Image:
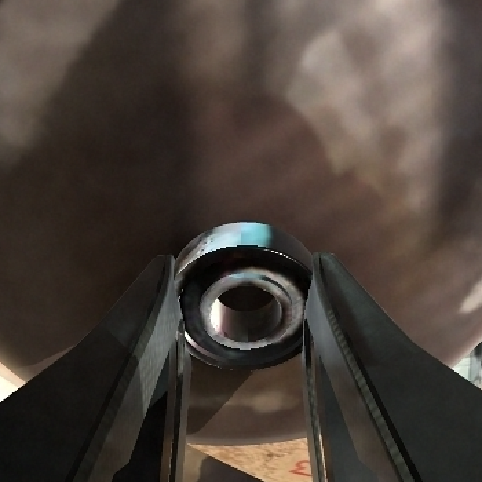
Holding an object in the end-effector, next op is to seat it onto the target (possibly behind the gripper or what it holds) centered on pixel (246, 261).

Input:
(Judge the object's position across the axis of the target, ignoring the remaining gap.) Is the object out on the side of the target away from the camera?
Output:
Yes

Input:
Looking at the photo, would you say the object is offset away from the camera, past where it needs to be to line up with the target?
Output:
Yes

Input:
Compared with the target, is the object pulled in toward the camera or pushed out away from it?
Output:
Pushed out

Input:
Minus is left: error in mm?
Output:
-1 mm

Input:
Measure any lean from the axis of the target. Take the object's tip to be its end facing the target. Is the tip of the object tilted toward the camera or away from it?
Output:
away

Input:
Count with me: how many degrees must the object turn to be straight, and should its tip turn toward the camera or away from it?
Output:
4 degrees, toward the camera.
